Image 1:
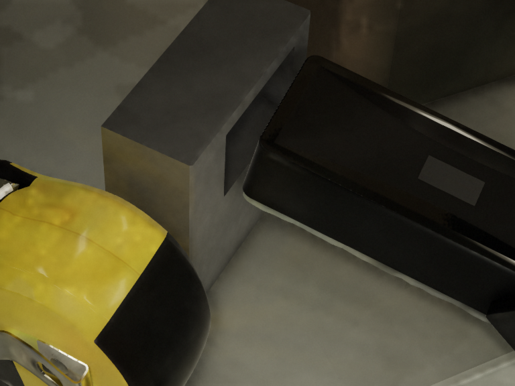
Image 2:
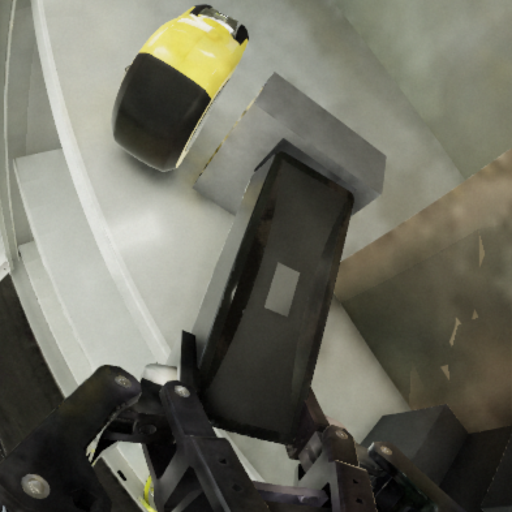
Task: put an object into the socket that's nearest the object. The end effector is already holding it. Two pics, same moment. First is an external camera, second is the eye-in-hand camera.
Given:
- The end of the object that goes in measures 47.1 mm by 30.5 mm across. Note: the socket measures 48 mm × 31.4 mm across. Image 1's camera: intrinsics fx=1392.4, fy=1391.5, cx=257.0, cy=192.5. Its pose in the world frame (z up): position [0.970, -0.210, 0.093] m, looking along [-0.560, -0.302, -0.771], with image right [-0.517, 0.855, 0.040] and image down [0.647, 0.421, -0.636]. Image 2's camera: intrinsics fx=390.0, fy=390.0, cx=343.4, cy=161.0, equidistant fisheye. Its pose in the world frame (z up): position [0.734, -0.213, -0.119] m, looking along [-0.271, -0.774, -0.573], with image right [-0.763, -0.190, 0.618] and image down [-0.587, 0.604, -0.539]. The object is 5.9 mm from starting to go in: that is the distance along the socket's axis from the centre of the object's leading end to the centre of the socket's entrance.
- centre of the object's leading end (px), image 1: (273, 123)
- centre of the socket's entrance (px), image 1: (259, 121)
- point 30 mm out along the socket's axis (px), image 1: (338, 155)
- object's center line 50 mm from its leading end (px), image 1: (407, 189)
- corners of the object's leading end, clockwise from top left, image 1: (309, 52), (288, 107), (237, 195), (255, 142)
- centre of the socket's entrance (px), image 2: (304, 180)
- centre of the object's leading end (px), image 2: (302, 183)
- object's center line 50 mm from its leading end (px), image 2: (274, 271)
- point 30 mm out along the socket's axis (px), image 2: (289, 221)
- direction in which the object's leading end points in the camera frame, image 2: [0.20, -0.76, 0.61]
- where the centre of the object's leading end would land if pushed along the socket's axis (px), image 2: (305, 175)
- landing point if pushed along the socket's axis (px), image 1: (257, 117)

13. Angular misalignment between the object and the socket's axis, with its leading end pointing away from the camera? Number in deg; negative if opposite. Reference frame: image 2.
-12

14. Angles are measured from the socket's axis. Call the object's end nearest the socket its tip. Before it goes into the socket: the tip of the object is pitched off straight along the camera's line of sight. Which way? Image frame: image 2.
Toward the lens

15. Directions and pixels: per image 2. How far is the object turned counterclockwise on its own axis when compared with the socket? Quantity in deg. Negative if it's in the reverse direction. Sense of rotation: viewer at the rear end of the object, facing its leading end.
0

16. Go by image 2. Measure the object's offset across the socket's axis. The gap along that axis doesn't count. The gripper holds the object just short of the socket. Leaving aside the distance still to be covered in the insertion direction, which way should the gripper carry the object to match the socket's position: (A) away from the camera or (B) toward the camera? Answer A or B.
A

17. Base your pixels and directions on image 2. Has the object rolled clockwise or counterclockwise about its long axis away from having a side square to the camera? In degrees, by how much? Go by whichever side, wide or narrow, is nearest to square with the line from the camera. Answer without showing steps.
clockwise, 21°

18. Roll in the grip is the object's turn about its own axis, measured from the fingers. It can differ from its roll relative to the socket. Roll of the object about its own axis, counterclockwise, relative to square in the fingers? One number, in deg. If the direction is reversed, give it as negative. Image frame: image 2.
-1

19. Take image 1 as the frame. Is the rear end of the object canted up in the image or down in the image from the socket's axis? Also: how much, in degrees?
down, 3°
